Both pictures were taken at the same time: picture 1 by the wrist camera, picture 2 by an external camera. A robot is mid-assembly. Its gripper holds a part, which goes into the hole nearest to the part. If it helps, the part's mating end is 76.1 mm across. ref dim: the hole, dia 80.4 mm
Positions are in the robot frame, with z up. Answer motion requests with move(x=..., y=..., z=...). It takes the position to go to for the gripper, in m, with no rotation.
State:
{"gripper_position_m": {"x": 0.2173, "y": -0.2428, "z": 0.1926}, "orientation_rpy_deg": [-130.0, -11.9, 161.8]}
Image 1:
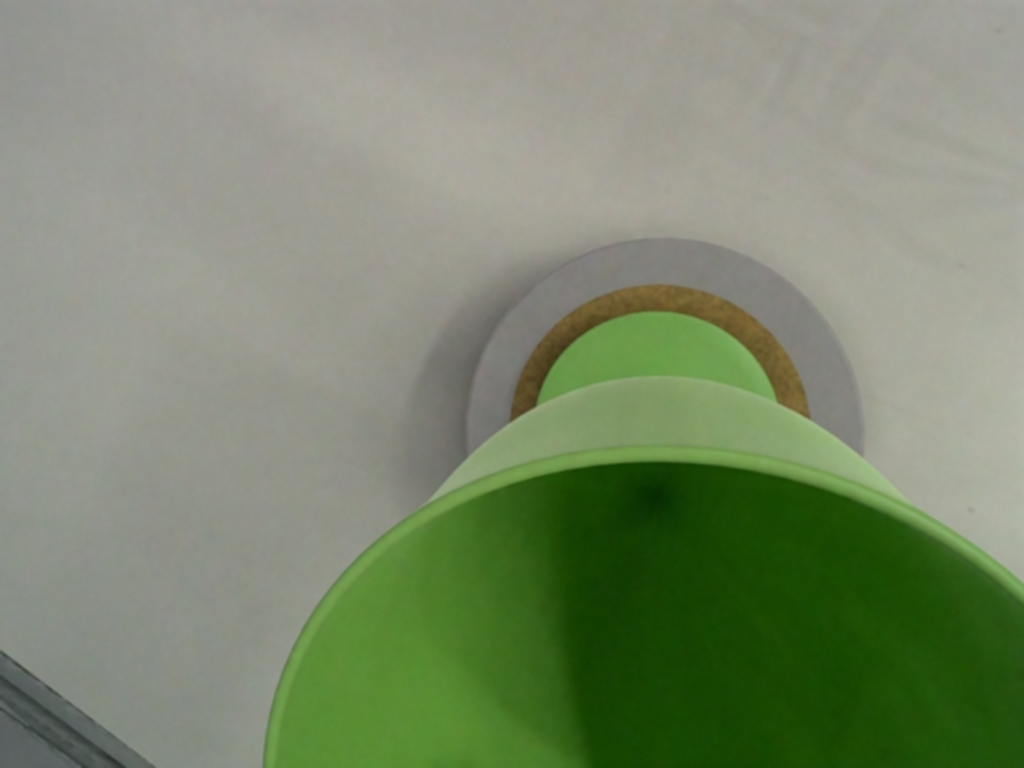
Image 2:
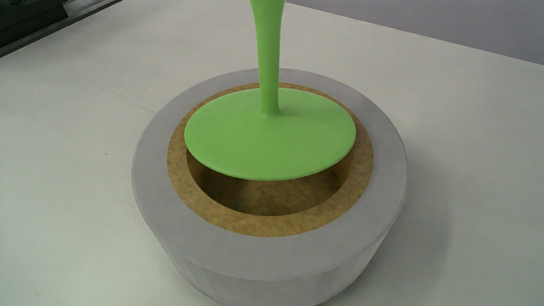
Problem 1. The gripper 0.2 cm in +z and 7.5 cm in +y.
move(x=0.2173, y=-0.1678, z=0.1946)

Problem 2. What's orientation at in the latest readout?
[-130.0, -11.9, 161.8]
